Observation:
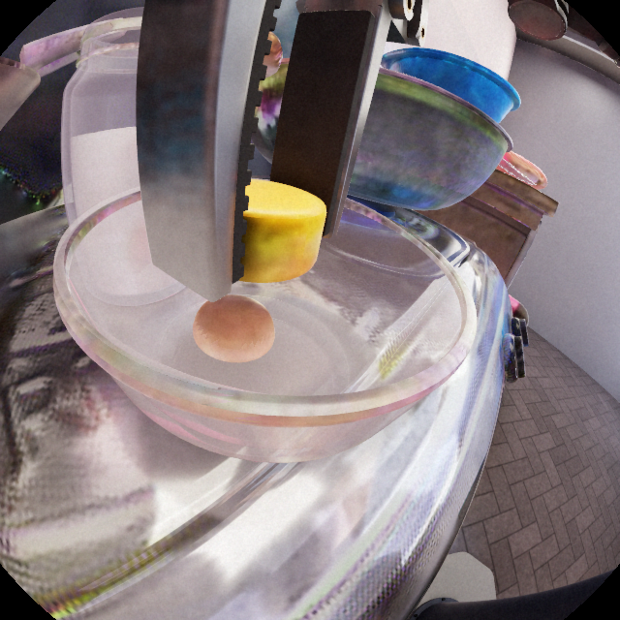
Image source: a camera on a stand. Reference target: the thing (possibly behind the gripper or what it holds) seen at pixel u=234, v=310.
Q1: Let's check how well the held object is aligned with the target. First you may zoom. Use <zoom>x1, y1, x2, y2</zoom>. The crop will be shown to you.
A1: <zoom>140, 140, 360, 360</zoom>
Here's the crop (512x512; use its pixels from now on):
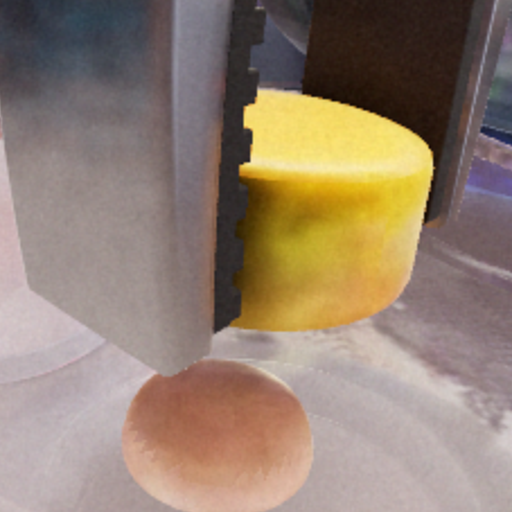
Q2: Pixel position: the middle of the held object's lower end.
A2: [262, 252]
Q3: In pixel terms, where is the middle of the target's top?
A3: [218, 395]
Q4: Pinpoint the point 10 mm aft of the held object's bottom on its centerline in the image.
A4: [275, 163]
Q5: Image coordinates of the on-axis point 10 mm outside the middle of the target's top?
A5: [222, 325]
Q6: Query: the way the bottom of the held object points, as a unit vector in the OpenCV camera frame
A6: [-0.22, 0.78, 0.59]
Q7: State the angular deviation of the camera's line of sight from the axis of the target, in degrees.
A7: 51°
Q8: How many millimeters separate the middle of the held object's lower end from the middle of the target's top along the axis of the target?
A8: 19 mm
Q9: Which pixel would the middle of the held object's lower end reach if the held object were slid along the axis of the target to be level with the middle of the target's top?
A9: [247, 394]
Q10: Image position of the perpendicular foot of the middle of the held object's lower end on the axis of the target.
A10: [228, 251]
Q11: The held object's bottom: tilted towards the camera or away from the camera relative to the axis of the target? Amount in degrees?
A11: 0°
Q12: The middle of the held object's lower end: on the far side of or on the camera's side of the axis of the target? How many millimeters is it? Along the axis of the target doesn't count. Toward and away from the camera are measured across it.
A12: far side, 1 mm
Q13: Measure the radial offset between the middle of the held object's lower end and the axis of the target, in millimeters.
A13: 4 mm
